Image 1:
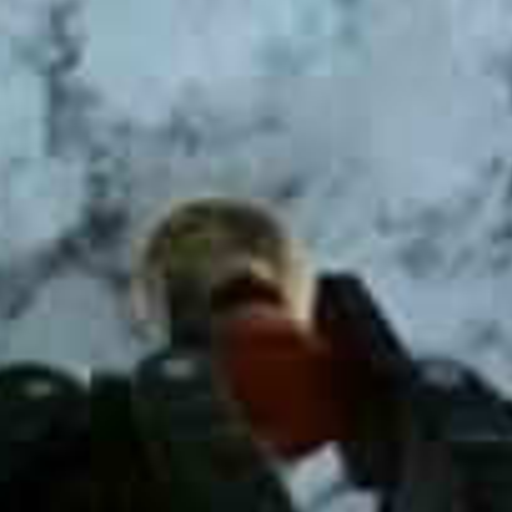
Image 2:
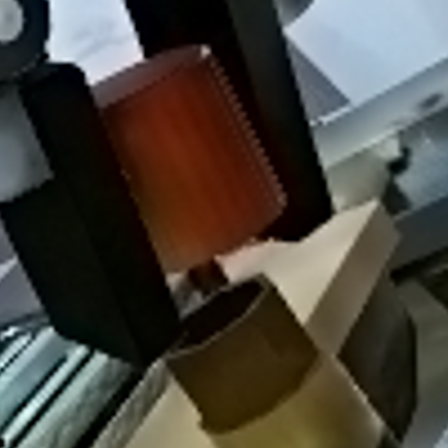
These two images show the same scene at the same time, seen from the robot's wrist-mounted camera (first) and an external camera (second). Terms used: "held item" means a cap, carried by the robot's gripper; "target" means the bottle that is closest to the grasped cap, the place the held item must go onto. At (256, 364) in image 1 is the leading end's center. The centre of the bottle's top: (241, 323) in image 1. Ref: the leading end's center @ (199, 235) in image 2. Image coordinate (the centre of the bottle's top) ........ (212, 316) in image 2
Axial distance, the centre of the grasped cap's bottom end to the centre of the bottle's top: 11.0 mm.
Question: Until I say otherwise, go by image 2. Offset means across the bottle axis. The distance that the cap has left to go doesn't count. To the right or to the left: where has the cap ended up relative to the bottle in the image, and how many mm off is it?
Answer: To the right, 4.5 mm
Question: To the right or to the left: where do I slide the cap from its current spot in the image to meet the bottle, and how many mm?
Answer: To the left, 4.5 mm
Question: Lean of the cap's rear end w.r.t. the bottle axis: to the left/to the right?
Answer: right
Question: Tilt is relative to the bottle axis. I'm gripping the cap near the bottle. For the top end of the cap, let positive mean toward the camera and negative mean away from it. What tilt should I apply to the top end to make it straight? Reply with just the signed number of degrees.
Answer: -5.0
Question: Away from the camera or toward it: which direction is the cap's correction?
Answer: Away from the camera.
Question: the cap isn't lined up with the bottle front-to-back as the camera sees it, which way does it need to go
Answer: back, away from the camera
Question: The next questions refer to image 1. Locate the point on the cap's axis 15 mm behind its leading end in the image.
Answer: (273, 394)
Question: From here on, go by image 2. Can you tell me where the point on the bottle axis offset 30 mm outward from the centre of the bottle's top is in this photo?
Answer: (82, 127)
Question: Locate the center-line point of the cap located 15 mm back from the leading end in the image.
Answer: (151, 127)
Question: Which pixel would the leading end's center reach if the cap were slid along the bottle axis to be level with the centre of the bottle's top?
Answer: (246, 303)
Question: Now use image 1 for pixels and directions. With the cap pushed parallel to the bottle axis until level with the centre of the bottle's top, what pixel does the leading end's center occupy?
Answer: (251, 353)
